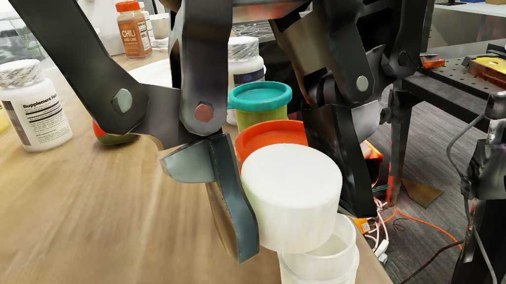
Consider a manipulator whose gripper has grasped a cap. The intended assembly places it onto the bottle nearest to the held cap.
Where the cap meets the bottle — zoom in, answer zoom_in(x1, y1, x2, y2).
zoom_in(180, 64, 400, 284)
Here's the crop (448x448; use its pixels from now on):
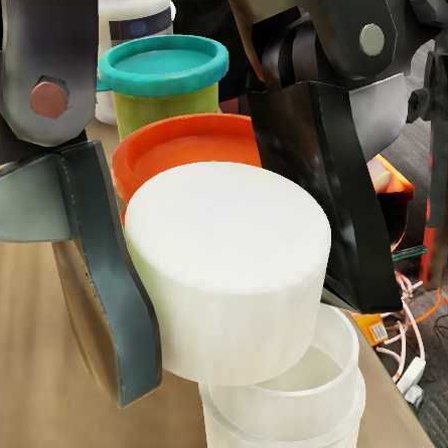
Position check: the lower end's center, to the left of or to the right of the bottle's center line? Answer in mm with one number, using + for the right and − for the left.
-11
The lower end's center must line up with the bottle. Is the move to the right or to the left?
Right
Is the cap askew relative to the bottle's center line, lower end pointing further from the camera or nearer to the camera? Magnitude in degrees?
Further, 4°
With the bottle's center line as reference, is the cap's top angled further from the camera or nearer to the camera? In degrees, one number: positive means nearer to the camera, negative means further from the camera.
4
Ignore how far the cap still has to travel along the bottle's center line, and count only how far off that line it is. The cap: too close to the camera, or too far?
Too close
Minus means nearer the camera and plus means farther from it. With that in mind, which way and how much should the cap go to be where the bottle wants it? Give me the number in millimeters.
+12 mm
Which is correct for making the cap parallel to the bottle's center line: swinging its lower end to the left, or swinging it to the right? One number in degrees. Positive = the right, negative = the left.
7
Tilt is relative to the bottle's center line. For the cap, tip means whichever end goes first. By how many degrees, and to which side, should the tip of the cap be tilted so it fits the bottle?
7° to the right
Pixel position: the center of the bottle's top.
x=281, y=336
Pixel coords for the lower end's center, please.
x=217, y=305
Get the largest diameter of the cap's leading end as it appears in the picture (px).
194 px
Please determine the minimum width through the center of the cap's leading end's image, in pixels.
142 px
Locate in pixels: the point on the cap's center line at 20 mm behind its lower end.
x=227, y=214
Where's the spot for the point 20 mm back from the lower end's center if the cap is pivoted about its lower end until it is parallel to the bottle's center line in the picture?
x=212, y=208
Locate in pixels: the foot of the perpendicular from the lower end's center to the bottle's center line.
x=281, y=264
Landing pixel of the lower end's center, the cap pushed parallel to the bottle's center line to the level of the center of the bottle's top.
x=221, y=379
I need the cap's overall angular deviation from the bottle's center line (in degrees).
8°
